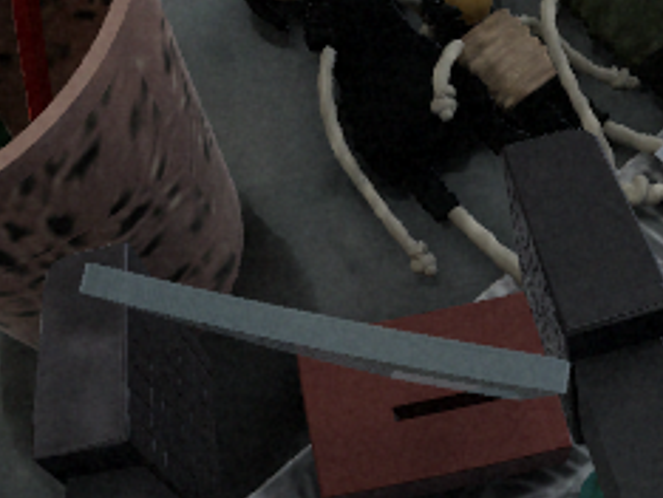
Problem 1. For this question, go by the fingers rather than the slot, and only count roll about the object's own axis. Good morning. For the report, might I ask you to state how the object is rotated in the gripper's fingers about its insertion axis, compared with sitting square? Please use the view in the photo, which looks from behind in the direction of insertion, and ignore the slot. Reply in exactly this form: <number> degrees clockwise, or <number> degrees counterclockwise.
25 degrees clockwise
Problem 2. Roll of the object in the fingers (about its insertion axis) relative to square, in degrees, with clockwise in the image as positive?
25°
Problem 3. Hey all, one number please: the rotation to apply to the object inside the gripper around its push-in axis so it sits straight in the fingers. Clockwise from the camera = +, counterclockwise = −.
-25°
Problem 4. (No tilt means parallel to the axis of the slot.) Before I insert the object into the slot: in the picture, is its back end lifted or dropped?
Dropped
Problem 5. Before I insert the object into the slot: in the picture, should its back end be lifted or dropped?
Lifted
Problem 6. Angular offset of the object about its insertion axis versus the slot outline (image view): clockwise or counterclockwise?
clockwise
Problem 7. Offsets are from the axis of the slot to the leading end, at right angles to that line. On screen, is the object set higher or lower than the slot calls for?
higher
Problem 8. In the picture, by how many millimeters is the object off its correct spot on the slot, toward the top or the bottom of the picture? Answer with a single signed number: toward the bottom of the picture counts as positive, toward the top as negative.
-2 mm
